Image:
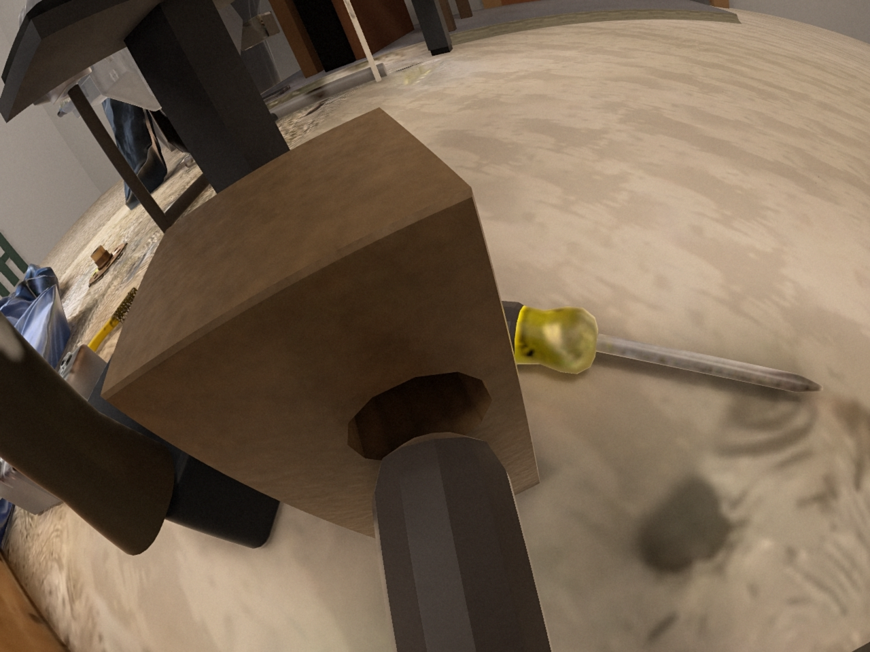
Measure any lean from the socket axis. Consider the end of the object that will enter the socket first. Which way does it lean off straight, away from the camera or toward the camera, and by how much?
Toward the camera, 3.9°
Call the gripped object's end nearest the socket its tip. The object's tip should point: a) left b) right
a
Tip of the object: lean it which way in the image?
Left
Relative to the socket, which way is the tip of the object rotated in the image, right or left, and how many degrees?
Right, 8.9 degrees
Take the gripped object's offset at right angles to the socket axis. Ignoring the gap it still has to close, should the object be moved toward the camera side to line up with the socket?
Yes
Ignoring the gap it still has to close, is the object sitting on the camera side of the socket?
No
